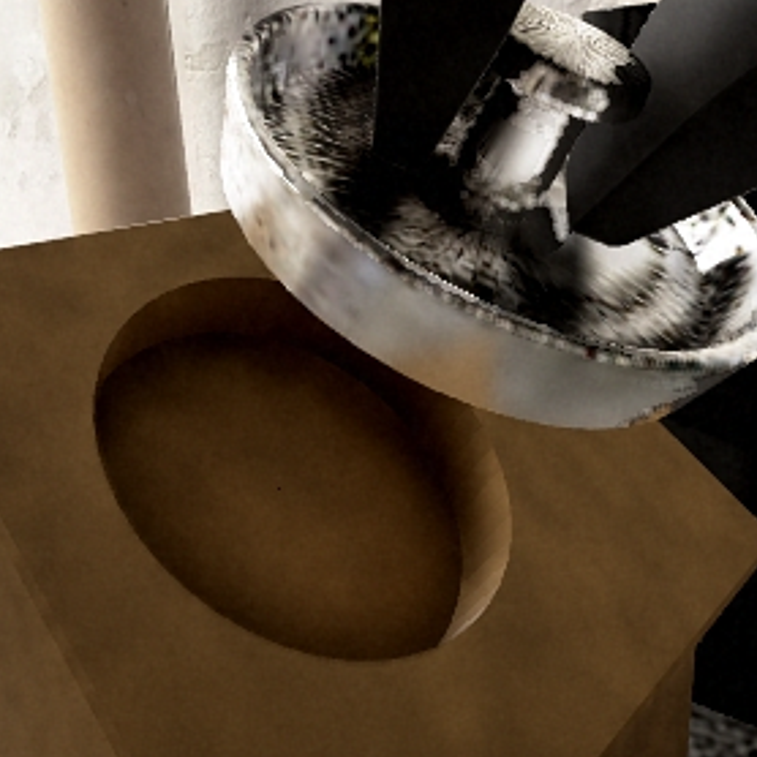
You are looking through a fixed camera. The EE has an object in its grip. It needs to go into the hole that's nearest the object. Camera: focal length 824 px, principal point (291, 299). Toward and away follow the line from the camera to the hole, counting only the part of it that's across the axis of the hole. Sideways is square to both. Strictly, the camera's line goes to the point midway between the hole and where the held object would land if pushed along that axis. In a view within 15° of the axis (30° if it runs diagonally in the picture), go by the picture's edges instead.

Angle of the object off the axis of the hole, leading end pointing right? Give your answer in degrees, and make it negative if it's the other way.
5

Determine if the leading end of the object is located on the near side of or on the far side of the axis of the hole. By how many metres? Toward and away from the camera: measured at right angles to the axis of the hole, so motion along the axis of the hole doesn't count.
0.000 m
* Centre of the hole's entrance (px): (316, 435)
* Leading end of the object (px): (468, 225)
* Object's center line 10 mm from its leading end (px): (528, 121)
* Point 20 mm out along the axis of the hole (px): (407, 305)
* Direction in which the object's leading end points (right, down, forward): [-0.31, 0.71, 0.63]
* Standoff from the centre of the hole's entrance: 0.030 m
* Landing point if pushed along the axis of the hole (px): (318, 438)
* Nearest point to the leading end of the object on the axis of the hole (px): (465, 223)
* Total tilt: 5°
